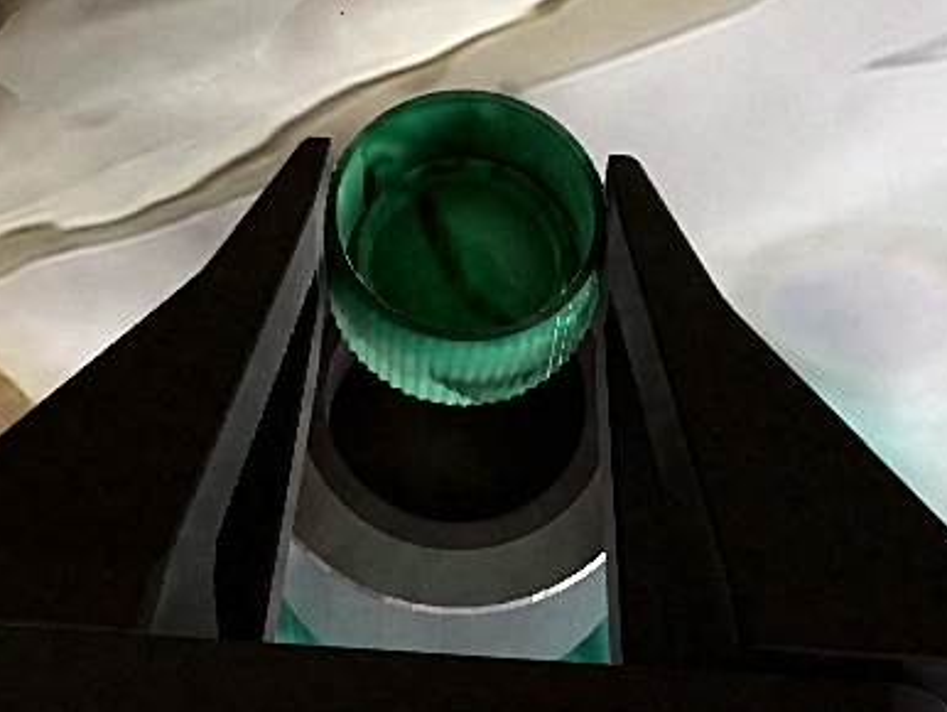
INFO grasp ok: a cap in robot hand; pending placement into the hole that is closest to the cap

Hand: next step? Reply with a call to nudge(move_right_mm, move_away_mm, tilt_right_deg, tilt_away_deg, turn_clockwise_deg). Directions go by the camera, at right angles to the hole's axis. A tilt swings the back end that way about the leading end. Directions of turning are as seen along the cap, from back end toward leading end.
nudge(0.2, -2.9, 0, 5, 0)
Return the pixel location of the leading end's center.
(462, 277)
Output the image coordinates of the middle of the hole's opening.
(456, 392)
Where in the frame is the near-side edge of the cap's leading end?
(453, 409)
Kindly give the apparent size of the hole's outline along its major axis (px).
262
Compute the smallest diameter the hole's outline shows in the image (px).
243
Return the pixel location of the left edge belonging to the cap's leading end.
(328, 268)
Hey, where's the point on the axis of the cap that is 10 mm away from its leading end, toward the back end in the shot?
(464, 238)
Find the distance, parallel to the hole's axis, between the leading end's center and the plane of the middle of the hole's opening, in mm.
22.9 mm
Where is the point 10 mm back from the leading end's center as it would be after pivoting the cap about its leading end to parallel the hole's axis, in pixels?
(465, 231)
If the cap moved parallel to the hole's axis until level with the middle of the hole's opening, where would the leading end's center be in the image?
(456, 371)
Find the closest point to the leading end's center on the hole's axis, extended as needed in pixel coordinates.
(462, 300)
